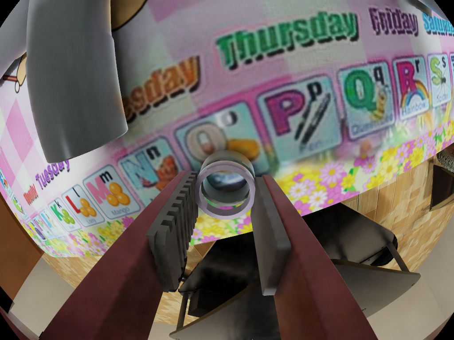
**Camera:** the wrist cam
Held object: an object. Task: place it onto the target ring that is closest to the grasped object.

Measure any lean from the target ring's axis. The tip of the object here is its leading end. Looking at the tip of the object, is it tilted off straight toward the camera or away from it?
Away

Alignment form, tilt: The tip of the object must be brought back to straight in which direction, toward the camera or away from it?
The tip must be brought back 7° toward the camera.

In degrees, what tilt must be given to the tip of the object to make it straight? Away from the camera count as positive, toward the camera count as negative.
-7°
